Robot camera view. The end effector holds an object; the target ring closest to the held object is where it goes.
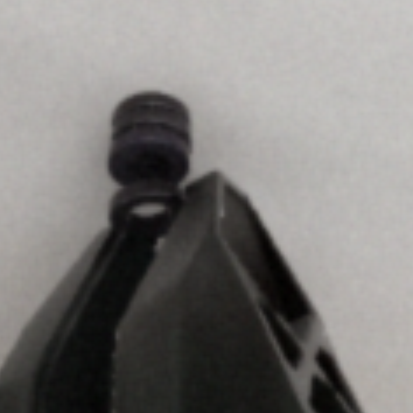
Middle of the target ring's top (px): [148, 168]
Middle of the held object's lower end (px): [147, 203]
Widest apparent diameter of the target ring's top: 83 px
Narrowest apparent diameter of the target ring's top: 55 px
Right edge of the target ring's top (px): [190, 168]
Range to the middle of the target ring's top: 12.4 cm
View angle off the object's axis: 54 degrees
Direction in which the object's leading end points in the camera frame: [-0.08, -0.83, 0.55]
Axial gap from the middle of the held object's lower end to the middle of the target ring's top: 0.0014 m
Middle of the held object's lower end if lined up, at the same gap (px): [148, 177]
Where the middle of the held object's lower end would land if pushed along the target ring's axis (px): [148, 193]
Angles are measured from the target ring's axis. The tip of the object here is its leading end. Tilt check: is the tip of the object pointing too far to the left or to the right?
left
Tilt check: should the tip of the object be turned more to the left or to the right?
right
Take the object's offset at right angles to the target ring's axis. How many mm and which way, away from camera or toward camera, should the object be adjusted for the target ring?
4.5 mm toward the camera.
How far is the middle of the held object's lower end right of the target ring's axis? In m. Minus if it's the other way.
0.0000
